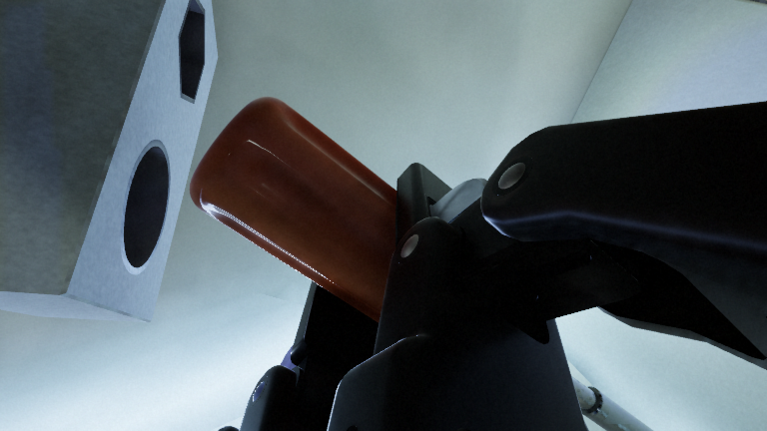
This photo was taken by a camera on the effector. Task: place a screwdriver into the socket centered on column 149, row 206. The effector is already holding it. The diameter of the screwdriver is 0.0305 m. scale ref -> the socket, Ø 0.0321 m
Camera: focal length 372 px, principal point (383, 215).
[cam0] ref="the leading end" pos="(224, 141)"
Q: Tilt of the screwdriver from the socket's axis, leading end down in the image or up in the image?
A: Up

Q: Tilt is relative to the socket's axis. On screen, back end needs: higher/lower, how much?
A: Higher, 27°

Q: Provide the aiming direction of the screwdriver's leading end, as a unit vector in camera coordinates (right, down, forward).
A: [-0.77, -0.58, -0.28]

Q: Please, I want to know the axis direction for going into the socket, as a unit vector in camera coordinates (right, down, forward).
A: [-0.95, -0.14, -0.28]

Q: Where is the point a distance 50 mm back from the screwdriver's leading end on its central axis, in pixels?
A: (394, 262)

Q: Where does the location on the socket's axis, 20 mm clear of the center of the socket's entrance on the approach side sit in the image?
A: (230, 217)

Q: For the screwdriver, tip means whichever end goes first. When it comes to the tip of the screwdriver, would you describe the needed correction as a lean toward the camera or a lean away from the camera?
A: Away

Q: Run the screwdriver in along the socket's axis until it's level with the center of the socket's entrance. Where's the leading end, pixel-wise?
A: (129, 124)

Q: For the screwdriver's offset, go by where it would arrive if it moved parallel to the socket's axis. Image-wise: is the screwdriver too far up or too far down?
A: Too far up

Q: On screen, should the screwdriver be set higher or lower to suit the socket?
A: lower

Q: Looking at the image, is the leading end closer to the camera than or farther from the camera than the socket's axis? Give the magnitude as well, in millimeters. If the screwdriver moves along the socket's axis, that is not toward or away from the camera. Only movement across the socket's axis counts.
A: Closer, 20.4 mm

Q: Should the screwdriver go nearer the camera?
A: No
